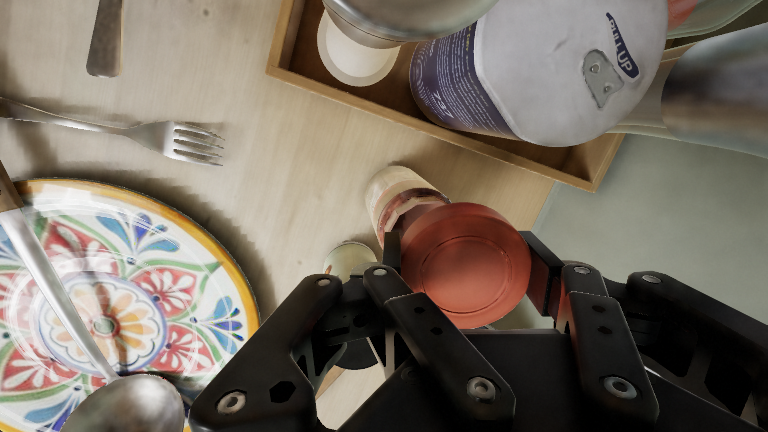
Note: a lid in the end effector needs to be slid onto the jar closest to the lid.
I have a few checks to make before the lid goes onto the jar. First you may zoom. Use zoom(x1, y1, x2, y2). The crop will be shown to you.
zoom(310, 120, 540, 350)
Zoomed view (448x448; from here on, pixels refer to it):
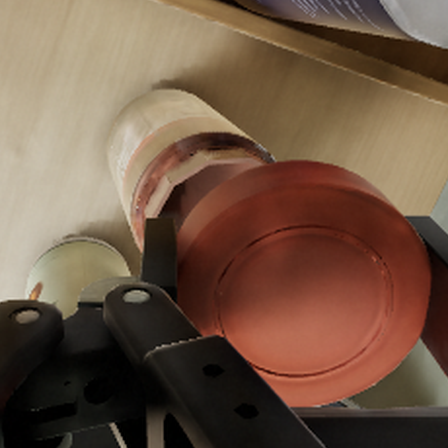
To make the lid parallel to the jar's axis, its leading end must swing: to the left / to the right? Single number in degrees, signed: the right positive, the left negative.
-8
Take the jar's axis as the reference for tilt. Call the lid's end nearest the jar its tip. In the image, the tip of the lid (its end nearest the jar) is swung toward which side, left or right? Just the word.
right
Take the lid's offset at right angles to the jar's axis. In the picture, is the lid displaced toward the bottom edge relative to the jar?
No
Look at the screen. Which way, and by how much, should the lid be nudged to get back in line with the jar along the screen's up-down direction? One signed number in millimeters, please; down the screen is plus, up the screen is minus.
+9.6 mm
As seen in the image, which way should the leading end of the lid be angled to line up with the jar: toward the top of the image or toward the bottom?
bottom
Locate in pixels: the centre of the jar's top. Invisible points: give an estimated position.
(228, 235)
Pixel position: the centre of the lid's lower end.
(288, 271)
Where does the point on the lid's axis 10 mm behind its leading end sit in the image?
(297, 294)
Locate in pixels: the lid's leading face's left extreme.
(168, 270)
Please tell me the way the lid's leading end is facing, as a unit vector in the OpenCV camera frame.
[0.00, -0.38, 0.92]
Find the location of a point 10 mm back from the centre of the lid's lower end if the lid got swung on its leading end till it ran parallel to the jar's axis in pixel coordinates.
(303, 291)
